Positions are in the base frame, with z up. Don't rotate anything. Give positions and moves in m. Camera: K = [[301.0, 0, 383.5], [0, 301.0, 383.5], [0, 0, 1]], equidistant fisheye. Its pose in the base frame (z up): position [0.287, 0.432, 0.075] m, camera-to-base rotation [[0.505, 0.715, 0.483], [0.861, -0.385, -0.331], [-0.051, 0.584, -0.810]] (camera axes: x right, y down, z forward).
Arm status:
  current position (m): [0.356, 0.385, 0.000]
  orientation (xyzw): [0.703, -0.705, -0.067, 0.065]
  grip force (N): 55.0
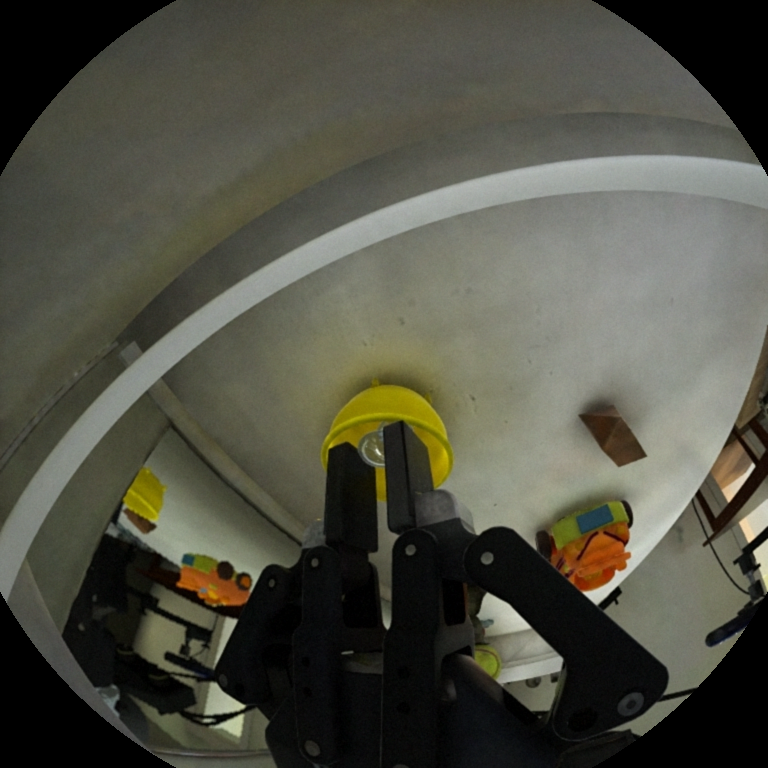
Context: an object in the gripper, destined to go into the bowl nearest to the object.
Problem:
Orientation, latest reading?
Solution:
[0.703, -0.705, -0.067, 0.065]
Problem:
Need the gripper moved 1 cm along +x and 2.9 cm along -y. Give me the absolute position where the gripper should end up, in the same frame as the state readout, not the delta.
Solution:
[0.366, 0.356, 0.000]
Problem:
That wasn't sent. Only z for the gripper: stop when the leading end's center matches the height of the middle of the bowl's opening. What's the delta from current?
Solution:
[0.000, 0.000, -0.003]
